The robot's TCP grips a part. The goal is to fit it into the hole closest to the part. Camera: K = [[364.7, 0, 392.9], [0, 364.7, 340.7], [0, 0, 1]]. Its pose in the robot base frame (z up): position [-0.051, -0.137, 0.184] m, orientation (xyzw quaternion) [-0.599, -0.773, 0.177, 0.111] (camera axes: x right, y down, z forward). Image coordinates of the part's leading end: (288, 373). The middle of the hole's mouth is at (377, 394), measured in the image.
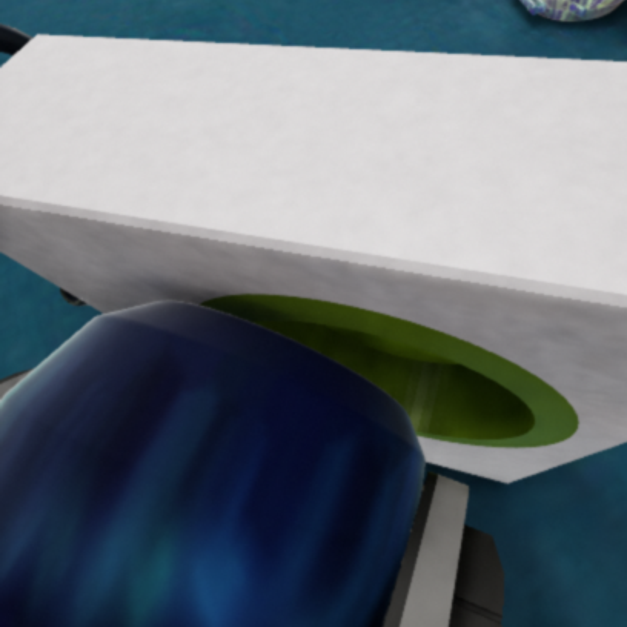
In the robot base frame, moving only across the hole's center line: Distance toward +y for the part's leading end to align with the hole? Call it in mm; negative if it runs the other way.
15.4
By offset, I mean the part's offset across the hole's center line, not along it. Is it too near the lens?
Yes
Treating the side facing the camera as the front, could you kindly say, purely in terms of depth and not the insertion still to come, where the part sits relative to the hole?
In front of it
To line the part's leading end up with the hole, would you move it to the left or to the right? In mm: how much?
right, 18.4 mm
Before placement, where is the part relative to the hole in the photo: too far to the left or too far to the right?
It's too far to the left.
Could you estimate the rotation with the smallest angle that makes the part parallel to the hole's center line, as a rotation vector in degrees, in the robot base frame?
[0, -1, 6]
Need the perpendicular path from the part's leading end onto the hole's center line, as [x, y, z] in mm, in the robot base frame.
[0.0, 15.4, -13.3]
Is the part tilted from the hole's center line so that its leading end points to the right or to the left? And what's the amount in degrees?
right, 5.3°
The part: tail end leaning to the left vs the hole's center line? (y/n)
yes
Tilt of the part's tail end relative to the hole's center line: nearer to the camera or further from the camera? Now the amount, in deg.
further, 2.0°
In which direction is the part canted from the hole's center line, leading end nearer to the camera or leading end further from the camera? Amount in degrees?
nearer, 2.0°
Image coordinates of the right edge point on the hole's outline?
(511, 437)
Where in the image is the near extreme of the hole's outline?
(419, 348)
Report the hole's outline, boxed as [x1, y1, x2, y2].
[228, 321, 534, 439]
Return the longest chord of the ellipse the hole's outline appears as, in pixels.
318 px
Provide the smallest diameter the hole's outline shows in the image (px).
83 px
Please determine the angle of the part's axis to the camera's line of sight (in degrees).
79.9°
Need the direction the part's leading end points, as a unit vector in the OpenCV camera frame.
[0.35, -0.86, 0.36]
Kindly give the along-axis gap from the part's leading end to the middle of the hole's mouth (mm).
3.4 mm
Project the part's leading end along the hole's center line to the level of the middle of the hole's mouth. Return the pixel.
(295, 356)
